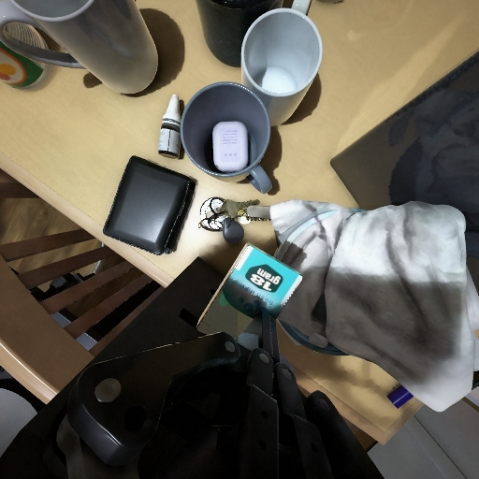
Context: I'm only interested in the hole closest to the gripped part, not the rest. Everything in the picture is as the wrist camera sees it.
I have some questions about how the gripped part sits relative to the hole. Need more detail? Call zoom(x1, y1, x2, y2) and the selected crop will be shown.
zoom(120, 190, 380, 450)
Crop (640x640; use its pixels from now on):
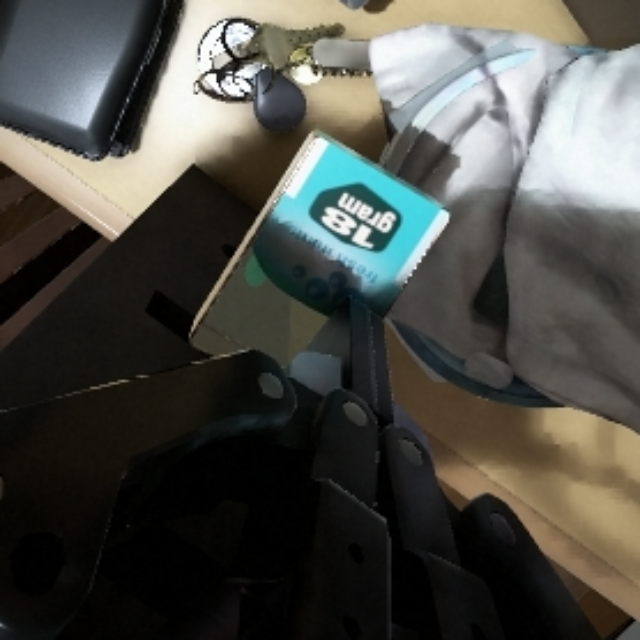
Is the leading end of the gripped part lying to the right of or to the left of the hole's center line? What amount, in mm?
right, 16 mm
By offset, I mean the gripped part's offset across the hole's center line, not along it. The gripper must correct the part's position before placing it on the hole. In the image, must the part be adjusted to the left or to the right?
To the left
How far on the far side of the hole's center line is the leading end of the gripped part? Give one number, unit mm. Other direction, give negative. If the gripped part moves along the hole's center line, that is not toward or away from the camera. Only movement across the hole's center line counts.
-11
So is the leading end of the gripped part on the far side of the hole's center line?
no
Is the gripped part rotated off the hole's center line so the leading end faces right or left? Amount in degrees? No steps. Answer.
right, 7°
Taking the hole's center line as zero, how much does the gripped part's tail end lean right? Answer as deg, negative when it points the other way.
-7
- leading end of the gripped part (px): [253, 366]
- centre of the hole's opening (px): [206, 340]
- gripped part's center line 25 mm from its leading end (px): [297, 296]
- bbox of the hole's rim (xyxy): [142, 288, 263, 395]
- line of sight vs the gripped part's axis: 62°
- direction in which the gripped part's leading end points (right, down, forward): [-0.51, 0.85, 0.10]
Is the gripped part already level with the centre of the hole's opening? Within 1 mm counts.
no
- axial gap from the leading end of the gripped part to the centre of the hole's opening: 10 mm
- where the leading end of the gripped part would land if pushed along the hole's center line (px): [232, 392]
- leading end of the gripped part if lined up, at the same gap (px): [225, 316]
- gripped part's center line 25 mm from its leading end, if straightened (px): [306, 302]
